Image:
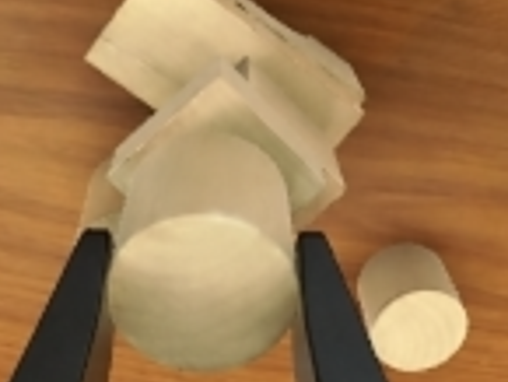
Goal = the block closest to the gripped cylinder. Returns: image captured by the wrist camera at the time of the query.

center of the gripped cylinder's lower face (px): [207, 203]
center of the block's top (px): [216, 183]
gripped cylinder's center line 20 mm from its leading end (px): [205, 262]
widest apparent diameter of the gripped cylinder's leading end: 159 px
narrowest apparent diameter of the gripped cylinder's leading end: 140 px
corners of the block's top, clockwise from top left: [103, 178], [220, 74], [329, 188], [213, 281]
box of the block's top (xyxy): [103, 74, 329, 281]
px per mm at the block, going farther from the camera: 5.0
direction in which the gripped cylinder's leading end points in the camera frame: [0.05, -0.36, 0.93]
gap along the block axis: 2.4 mm
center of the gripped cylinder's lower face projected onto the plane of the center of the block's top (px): [207, 197]
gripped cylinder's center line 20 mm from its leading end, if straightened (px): [204, 257]

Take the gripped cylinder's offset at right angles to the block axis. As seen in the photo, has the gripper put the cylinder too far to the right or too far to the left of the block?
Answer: It has put it too far to the left.

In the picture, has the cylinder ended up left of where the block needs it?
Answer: Yes

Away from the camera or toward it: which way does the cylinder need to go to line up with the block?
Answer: toward

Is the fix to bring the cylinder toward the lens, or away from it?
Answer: Toward the lens, 2.9 mm.

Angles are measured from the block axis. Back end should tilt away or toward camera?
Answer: toward

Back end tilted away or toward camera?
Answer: away
